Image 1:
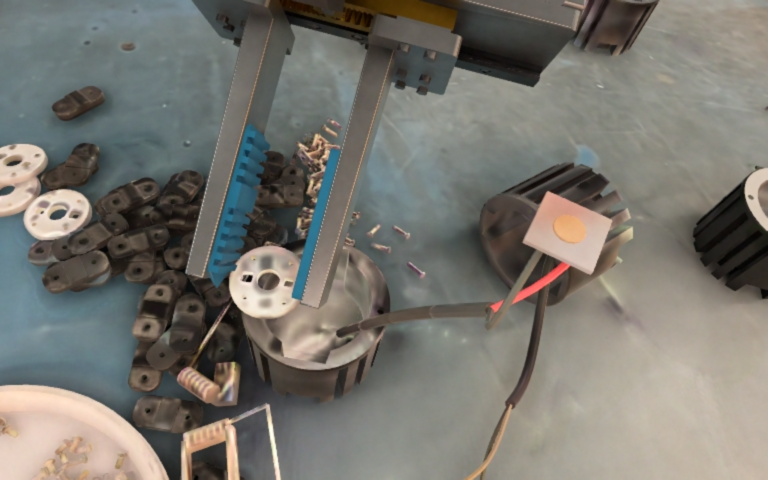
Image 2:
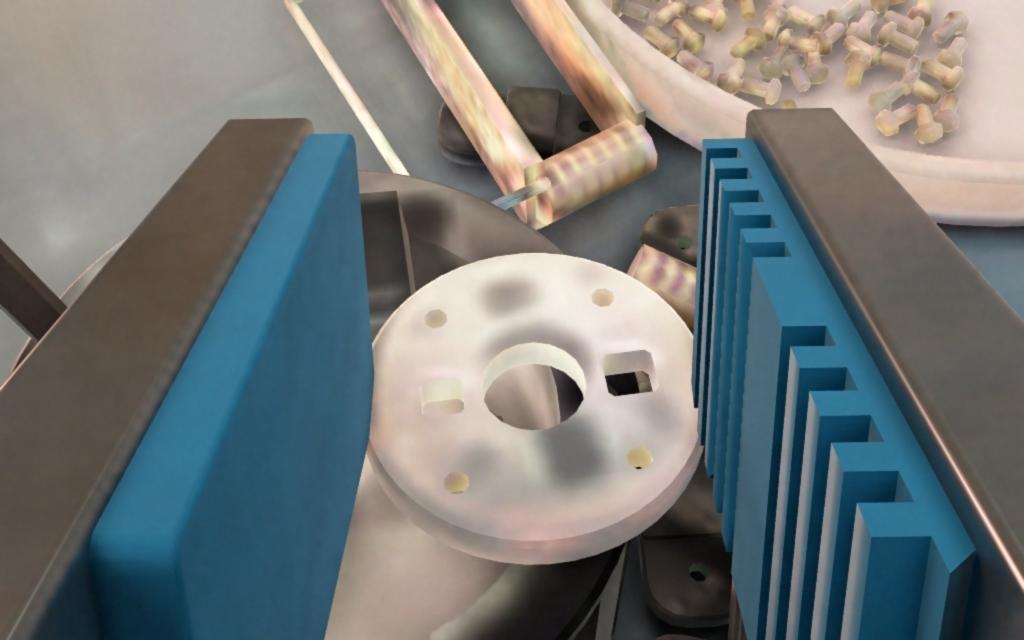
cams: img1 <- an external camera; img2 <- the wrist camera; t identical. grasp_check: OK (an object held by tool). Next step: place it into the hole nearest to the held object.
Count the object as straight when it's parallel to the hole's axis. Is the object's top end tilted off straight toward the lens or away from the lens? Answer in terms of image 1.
Toward the lens, 5 degrees.

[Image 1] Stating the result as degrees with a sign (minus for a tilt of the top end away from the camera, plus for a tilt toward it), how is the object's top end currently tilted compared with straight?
+5°

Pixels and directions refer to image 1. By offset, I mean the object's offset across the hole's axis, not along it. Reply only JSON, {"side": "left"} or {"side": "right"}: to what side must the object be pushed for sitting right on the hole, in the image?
{"side": "right"}

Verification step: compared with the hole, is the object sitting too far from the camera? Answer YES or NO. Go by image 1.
YES
